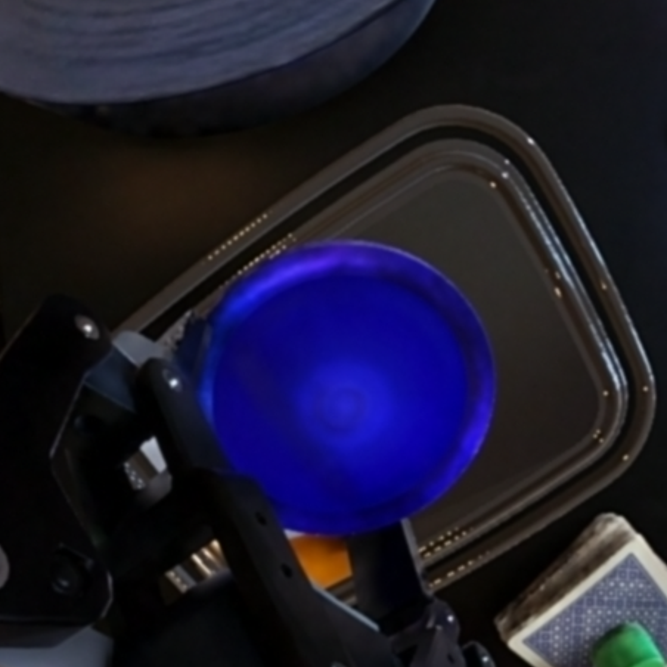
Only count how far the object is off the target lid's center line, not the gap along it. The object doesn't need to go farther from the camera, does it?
Yes, it does.
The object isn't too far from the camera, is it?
No, it isn't.
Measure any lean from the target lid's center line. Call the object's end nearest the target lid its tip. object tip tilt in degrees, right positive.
-6
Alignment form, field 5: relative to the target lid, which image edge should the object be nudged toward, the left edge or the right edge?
Right edge
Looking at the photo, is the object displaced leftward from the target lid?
Yes
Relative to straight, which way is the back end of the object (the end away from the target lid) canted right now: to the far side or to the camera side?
Far side
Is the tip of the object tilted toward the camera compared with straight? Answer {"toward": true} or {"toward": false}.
{"toward": true}
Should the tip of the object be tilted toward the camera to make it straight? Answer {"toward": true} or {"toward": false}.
{"toward": false}
